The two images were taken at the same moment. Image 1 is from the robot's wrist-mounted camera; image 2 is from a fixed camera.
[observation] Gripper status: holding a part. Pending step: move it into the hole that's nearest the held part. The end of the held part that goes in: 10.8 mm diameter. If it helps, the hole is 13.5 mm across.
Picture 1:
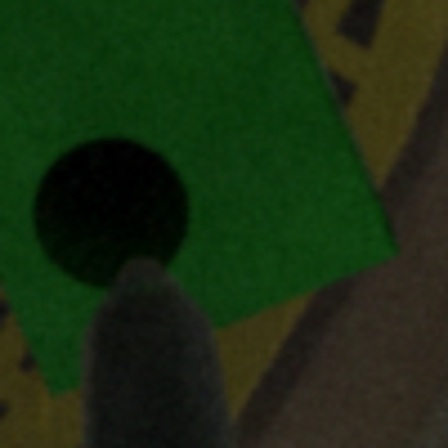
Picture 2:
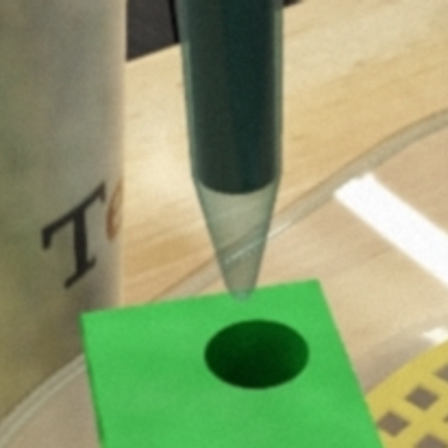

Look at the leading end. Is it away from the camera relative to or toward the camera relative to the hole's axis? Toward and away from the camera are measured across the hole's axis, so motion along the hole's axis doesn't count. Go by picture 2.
away

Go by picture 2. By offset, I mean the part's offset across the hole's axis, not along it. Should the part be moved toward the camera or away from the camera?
toward the camera

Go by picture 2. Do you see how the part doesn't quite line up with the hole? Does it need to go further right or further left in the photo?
It needs to go further right.

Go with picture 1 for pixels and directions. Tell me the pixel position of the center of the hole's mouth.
(111, 213)

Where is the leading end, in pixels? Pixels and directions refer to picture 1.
(142, 272)

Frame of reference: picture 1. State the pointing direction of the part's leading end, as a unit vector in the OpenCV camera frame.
[0.03, -0.15, 0.99]

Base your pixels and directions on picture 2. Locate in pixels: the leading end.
(241, 296)

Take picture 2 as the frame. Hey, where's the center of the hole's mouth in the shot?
(256, 353)

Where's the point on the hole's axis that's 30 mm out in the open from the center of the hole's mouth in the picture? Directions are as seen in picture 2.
(250, 146)

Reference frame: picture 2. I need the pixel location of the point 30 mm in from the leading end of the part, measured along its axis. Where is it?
(233, 75)

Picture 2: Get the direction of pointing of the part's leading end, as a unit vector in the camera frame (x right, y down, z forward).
[0.00, 0.67, 0.74]

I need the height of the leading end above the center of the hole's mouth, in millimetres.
6 mm

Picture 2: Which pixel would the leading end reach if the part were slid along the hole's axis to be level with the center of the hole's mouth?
(242, 335)

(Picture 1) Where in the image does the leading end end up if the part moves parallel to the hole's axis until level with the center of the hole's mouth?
(140, 247)
